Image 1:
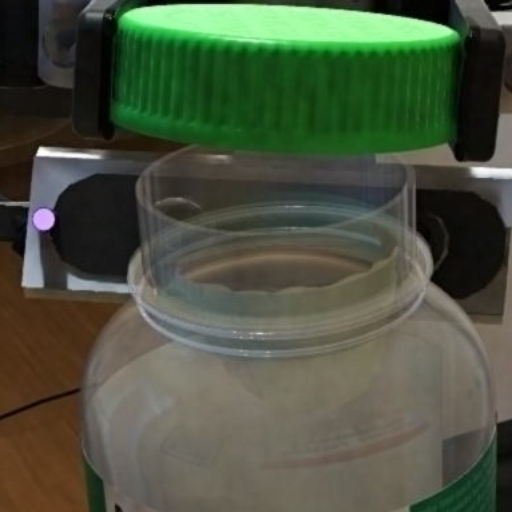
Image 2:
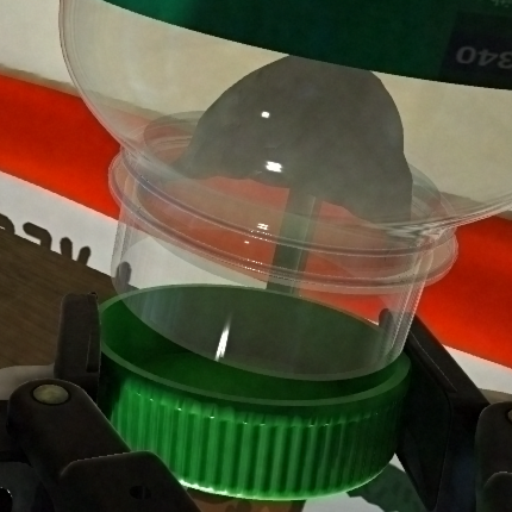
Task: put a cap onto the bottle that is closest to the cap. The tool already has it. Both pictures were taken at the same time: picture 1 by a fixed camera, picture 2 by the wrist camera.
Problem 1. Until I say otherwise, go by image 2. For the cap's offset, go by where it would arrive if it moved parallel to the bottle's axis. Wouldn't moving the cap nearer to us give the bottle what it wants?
Yes
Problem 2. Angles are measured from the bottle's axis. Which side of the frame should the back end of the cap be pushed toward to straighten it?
Left
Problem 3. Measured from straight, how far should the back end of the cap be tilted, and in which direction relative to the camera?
10°, away from the camera
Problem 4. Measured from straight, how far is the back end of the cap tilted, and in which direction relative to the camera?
10°, toward the camera
